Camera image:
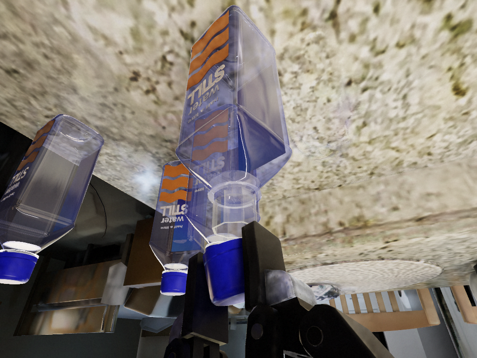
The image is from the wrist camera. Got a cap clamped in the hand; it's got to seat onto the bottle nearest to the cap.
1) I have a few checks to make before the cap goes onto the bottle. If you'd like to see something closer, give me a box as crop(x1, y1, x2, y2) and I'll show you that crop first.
crop(180, 190, 310, 320)
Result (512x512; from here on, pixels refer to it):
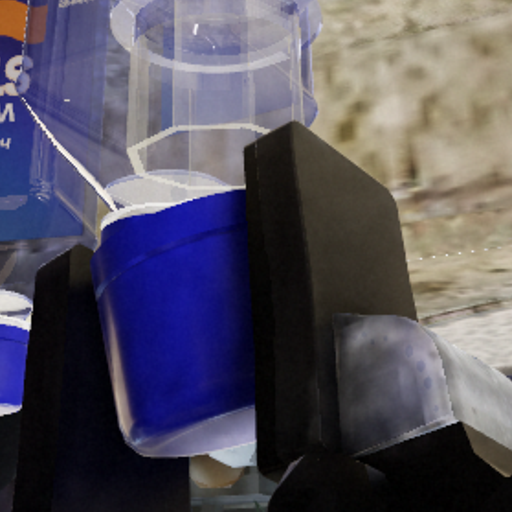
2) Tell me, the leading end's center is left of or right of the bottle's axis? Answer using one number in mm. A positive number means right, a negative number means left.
-0.8
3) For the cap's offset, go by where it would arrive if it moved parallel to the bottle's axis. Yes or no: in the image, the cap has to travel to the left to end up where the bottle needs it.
No
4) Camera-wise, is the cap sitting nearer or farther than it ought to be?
nearer
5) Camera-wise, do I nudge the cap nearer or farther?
farther
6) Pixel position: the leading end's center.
[212, 239]
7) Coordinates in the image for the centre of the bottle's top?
[217, 159]
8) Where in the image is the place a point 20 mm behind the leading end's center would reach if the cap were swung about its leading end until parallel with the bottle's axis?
[213, 409]
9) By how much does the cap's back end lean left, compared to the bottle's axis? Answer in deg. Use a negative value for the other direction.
-13
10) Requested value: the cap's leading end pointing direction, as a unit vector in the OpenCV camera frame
[-0.24, -0.80, 0.55]
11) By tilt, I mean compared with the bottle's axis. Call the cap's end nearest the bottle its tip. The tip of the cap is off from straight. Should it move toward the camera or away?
toward
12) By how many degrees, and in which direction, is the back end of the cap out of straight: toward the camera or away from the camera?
2°, toward the camera
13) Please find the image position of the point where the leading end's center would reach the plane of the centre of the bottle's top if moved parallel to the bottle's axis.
[211, 145]
